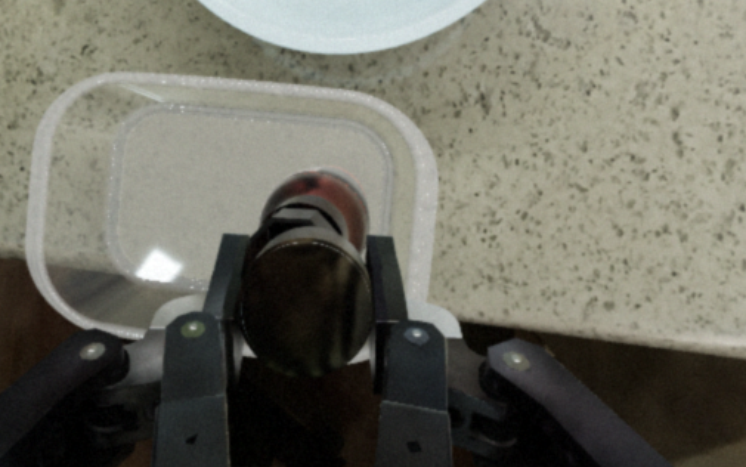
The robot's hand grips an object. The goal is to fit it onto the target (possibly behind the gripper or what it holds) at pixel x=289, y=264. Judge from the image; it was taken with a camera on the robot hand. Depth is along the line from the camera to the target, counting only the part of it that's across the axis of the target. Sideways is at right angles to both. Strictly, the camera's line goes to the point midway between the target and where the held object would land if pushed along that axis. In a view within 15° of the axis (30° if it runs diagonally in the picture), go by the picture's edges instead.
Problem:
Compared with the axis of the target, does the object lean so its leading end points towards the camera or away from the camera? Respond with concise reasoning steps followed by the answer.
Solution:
If it were straight, the object would be seen about 16° from end-on
It's seen about 12° from end-on
Its rear end leans 16 - 12 = 4° towards the camera, so its leading end points away from the camera
Answer: away
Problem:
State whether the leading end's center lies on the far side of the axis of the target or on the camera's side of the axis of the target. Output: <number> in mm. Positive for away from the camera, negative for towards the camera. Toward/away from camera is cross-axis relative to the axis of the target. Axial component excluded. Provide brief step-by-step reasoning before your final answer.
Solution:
Leading end at [309, 286], target at [289, 264]
Gap along the axis ≈ 3.2 mm
Pushed straight on, it lands at [310, 283]
Its miss has a component of 6.4 px away from the camera
Scale that way ≈ 3.4 px/mm
Offset = 6.4 / 3.4 = 1.9 mm
Answer: 1.9
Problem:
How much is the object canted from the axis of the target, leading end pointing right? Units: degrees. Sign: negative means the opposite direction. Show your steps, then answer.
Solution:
Leading end at [309, 286]
20 mm back along its center line: [306, 304]
If it were straight, that would be at [300, 307]
The difference has a component of 4.2 px right
At about 4.05 px/mm, that's 4.2 / 4.05 = 1.0 mm
Its rear end leans asin(1.0 / 20) = 3° that way, so its leading end points left
Answer: -3
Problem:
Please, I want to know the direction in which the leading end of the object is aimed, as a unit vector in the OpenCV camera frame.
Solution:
[0.04, 0.03, 1.00]
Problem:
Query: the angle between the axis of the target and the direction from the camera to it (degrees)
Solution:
15 degrees
